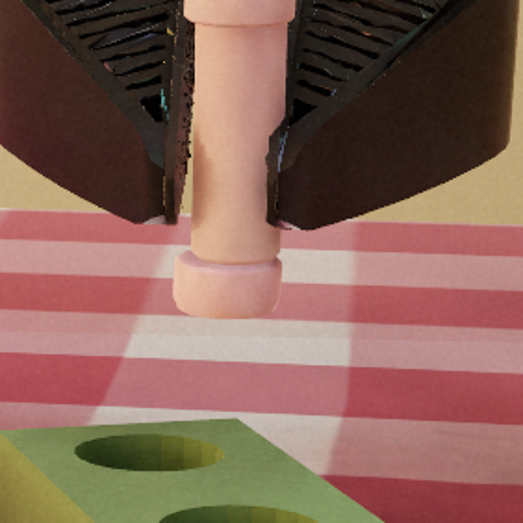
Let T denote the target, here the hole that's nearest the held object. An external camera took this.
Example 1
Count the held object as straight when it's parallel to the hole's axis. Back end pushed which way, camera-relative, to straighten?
Away from the camera.
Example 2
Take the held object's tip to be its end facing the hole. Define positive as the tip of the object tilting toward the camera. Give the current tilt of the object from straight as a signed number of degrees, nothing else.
-3
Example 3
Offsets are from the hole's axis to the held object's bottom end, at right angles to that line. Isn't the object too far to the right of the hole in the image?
Yes
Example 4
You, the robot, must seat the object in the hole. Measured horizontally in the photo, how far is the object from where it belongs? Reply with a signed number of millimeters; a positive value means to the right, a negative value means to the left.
+9 mm
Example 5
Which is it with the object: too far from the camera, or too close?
Too close to the camera, 4 mm.
